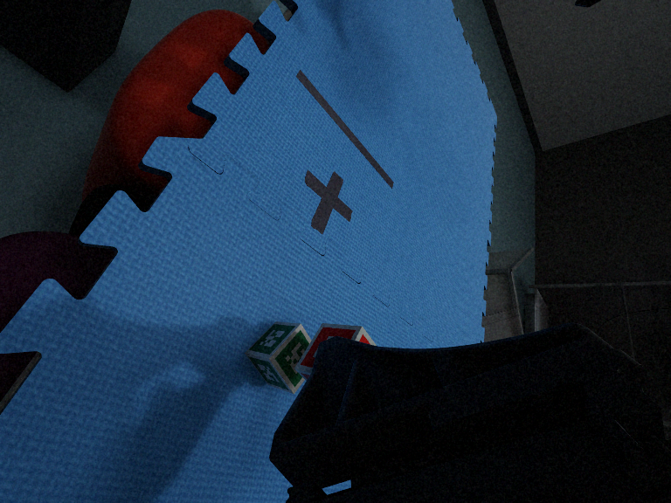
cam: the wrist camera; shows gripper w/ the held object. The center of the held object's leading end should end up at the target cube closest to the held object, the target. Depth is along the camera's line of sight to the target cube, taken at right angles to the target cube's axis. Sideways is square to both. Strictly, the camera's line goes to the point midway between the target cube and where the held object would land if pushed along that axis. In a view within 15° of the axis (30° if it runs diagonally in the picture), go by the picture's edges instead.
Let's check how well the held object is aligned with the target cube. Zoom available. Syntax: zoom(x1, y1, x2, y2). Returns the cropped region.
zoom(240, 270, 390, 420)
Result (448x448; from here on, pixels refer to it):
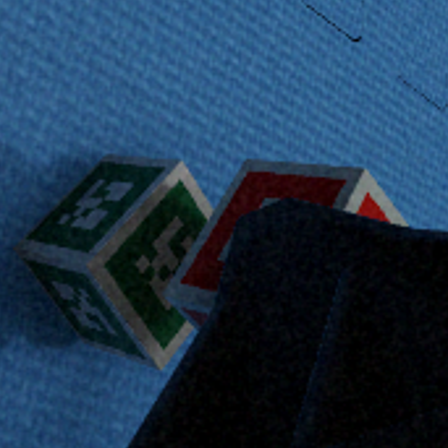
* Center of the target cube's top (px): (172, 262)
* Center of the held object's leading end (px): (248, 270)
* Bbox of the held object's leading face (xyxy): [161, 157, 322, 386]
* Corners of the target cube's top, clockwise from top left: (182, 158), (246, 260), (161, 372), (85, 265)
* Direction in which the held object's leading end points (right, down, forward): [-0.72, 0.11, 0.68]
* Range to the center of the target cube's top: 21.4 cm
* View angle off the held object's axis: 45 deg
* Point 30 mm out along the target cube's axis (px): (263, 282)
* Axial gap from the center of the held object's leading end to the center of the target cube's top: 25.4 mm
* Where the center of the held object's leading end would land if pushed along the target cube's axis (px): (172, 254)
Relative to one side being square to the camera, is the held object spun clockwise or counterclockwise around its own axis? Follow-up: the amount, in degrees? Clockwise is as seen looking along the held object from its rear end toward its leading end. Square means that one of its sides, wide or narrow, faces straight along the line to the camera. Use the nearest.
26 deg clockwise
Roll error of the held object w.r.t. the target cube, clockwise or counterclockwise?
Counterclockwise
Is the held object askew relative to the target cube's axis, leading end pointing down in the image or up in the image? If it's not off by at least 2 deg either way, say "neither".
neither
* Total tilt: 1 deg
